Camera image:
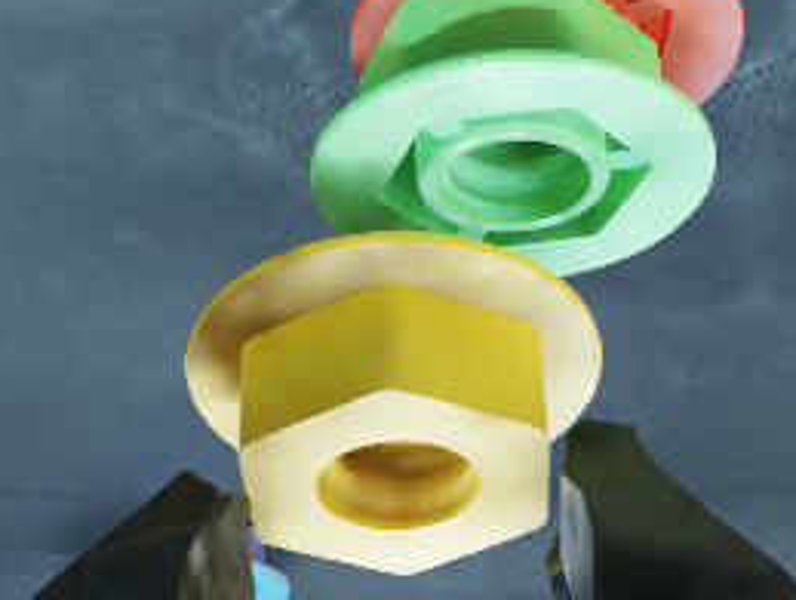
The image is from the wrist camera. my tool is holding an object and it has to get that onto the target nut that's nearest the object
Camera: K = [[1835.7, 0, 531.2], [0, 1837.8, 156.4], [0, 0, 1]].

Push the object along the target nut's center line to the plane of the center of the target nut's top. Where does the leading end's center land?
[392, 228]

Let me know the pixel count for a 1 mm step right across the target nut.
11.8

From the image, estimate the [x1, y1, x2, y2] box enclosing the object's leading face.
[188, 225, 600, 471]

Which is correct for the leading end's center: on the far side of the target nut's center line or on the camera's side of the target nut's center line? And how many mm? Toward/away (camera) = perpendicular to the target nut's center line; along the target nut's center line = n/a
far side, 6.1 mm

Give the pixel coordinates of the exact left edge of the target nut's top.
[309, 195]

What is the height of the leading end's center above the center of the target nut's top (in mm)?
12.6 mm

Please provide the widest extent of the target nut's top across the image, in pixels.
408 px

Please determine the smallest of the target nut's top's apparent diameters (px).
219 px

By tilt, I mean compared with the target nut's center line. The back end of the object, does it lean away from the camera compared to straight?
No

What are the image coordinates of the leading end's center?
[395, 358]

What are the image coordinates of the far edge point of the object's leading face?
[405, 471]

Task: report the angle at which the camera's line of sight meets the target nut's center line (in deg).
58°

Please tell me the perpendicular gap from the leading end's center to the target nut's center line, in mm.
12.3 mm
